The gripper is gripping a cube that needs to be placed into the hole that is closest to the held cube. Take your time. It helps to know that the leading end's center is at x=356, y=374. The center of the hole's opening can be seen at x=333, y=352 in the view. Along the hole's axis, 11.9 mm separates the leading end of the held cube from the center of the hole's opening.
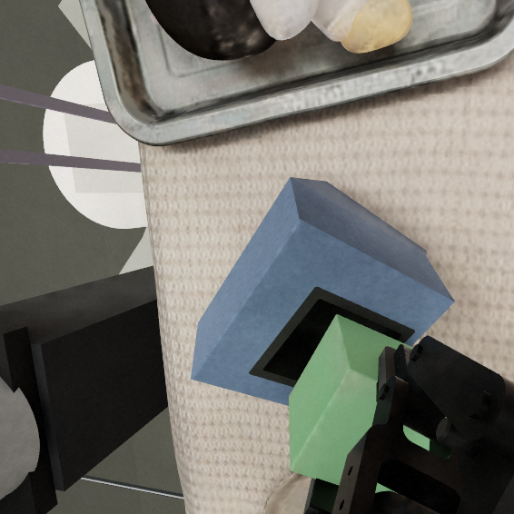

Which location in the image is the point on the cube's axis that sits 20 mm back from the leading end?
x=362, y=398
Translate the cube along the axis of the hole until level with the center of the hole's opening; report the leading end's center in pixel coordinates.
x=351, y=356
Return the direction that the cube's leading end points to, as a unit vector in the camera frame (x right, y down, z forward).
[-0.12, -0.36, 0.93]
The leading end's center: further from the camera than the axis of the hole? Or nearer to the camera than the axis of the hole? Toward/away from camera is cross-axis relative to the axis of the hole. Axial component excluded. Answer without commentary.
Further
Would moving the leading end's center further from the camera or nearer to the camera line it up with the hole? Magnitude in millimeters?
7.0 mm nearer
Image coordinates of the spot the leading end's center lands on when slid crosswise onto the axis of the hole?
x=337, y=369
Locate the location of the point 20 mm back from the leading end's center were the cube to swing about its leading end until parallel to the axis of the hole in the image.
x=366, y=407
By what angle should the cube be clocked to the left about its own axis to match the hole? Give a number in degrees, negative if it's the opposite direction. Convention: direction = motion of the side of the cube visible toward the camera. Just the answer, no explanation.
-5
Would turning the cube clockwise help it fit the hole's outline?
Yes.
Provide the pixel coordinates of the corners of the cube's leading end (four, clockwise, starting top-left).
x=335, y=312, x=425, y=352, x=375, y=429, x=288, y=396
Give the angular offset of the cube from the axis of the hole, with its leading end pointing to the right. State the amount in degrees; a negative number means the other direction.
+1
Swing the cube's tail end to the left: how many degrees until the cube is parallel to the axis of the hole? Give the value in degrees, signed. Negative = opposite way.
-1
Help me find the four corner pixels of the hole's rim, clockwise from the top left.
x=318, y=297, x=402, y=334, x=344, y=395, x=262, y=370
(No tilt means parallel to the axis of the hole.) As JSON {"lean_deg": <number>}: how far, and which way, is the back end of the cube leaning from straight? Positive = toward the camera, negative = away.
{"lean_deg": 17}
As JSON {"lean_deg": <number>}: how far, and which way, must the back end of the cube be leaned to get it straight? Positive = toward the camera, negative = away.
{"lean_deg": -17}
